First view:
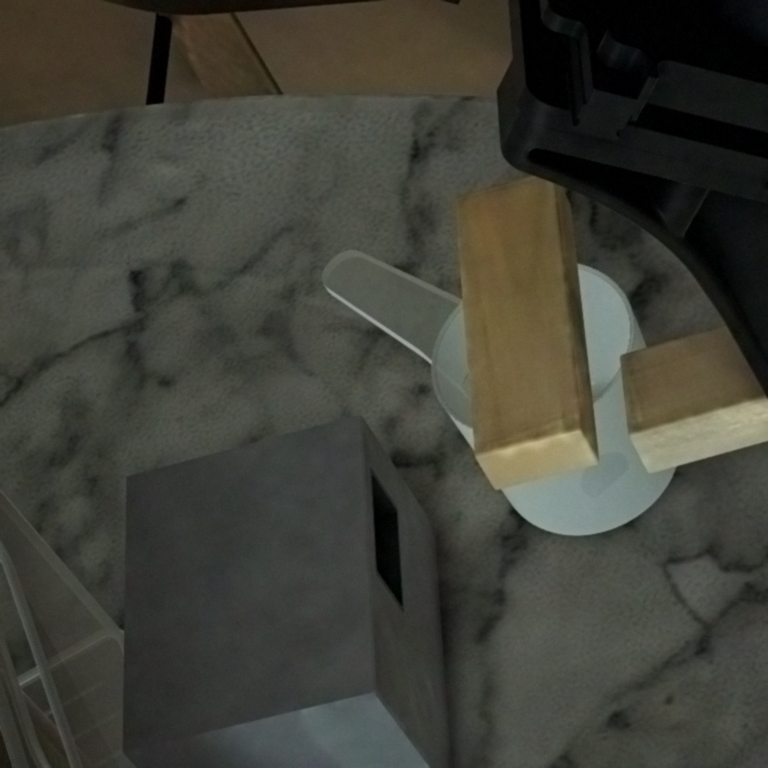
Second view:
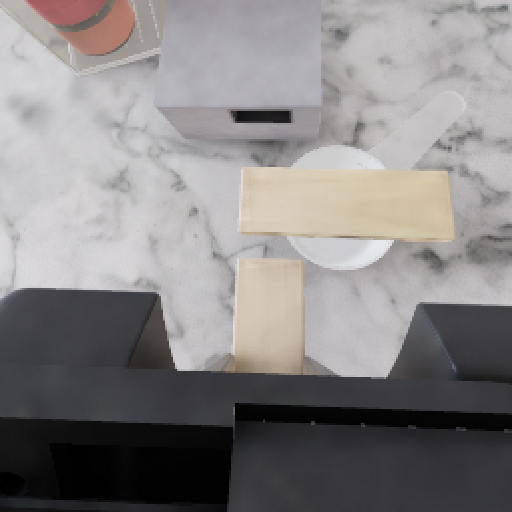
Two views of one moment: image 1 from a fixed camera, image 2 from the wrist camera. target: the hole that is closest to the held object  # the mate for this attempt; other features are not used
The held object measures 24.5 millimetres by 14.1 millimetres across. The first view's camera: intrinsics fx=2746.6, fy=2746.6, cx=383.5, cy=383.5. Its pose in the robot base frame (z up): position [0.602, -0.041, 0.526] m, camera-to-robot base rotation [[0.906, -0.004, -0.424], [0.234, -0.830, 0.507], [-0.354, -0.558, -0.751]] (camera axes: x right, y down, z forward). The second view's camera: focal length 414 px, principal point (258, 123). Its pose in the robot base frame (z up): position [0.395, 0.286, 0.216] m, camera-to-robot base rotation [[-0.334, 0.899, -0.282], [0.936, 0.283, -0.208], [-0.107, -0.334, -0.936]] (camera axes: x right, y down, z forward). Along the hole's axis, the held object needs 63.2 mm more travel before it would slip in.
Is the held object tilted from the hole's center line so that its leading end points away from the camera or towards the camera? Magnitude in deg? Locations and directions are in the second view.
away, 1.4 degrees
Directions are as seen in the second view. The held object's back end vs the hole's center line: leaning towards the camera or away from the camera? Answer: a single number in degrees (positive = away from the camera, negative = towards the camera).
-1.4
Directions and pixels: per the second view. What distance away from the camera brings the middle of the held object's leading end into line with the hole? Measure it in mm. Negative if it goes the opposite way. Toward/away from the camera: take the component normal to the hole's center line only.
+13.8
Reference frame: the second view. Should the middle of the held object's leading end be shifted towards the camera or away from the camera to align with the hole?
away
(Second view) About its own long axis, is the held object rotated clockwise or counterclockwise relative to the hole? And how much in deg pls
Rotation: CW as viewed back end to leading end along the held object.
clockwise, 5.1 degrees
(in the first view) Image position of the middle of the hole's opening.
(387, 539)
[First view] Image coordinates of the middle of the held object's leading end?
(633, 414)
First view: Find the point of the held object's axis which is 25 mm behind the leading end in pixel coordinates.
(742, 383)
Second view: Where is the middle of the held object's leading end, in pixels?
(270, 259)
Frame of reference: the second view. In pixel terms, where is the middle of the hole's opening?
(261, 116)
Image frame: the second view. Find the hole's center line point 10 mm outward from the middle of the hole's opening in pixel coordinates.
(260, 137)
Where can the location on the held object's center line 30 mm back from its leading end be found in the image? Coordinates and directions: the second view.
(268, 347)
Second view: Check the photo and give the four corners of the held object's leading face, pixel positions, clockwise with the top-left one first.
(237, 257), (303, 259), (300, 261), (239, 259)
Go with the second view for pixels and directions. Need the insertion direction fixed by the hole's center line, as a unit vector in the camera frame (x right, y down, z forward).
[0.04, -0.94, 0.33]
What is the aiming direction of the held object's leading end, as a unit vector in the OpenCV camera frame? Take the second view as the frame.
[0.03, -0.93, 0.35]
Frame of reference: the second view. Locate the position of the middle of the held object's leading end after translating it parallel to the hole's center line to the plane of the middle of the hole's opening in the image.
(274, 106)
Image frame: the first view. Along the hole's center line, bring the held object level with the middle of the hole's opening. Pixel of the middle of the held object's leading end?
(365, 484)
